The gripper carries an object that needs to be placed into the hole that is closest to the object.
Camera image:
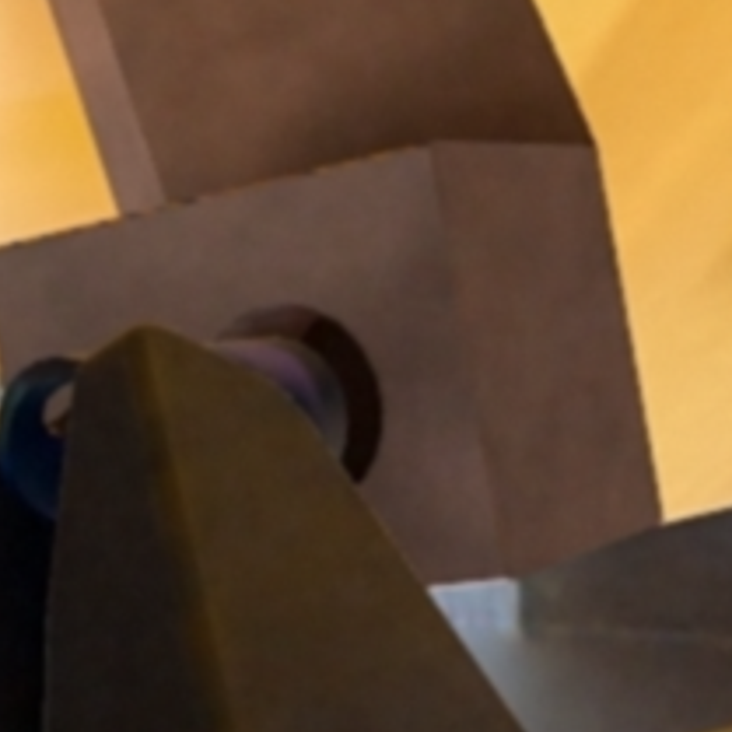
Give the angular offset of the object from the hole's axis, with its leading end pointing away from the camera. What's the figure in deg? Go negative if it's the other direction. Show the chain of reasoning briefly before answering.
If it were straight, the object would be seen about 30° from end-on
It's seen about 35° from end-on
Its rear end leans 35 - 30 = 5° further from the camera, so its leading end points nearer to the camera
Final answer: -5
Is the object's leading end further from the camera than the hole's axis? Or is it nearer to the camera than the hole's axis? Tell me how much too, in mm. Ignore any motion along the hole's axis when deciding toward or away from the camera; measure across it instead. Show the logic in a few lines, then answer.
Leading end at [283, 417], hole at [286, 410]
Gap along the axis ≈ 4.9 mm
Pushed straight in, it lands at [327, 409]
Its miss has a component of 40.9 px nearer to the camera
Scale that way ≈ 16.01 px/mm
Offset = 40.9 / 16.01 = 2.6 mm
Final answer: 2.6 mm nearer
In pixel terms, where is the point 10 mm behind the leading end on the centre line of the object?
[167, 434]
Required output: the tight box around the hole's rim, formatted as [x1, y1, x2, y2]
[194, 302, 383, 517]
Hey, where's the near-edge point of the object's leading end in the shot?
[350, 405]
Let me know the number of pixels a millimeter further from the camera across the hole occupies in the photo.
15.8
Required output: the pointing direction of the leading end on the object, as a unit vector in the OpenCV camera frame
[0.63, -0.06, 0.77]
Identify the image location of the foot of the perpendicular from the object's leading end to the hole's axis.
[240, 418]
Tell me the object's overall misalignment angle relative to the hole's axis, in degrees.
5
